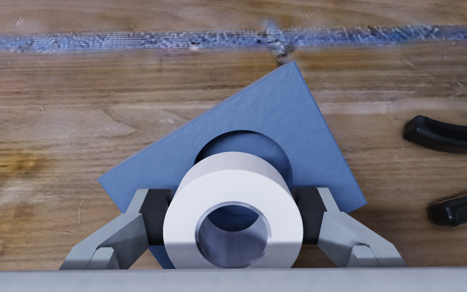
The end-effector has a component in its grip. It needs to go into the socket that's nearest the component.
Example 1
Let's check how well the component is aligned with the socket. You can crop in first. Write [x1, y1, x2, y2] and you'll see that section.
[150, 80, 360, 290]
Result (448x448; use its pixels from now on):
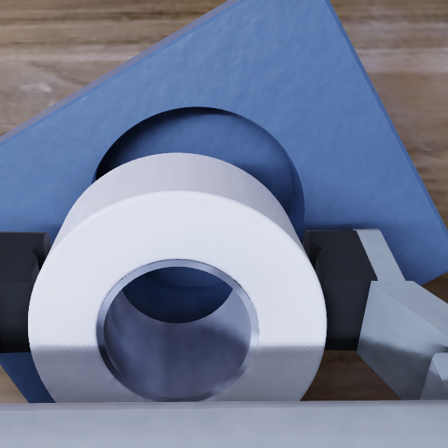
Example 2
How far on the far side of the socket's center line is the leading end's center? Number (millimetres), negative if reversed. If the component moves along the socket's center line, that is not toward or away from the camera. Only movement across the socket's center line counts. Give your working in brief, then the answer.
Leading end at (177, 269), socket at (196, 214)
Gap along the axis ≈ 19.5 mm
Pushed straight in, it lands at (176, 235)
Its miss has a component of 19.8 px to the far side
Scale that way ≈ 3.79 px/mm
Offset = 19.8 / 3.79 = 5.2 mm
So: 5.2
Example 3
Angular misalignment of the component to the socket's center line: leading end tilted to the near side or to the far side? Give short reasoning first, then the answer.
If it were straight, the component would be seen about 25° from end-on
It's seen about 27° from end-on
Its back end leans 27 - 25 = 2° to the far side, so its leading end points to the near side
So: near side
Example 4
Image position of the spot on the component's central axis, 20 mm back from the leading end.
(177, 319)
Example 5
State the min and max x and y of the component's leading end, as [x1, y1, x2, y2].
[55, 152, 298, 375]
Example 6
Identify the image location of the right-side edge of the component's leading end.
(299, 260)
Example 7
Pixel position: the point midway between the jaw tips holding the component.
(177, 251)
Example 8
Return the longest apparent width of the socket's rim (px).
218 px
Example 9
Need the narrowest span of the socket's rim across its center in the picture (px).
205 px
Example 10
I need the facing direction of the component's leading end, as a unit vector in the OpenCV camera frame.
[0.00, -0.25, 0.97]
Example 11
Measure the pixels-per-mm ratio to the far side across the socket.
3.8
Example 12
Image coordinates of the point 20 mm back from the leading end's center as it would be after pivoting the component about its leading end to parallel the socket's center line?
(178, 316)
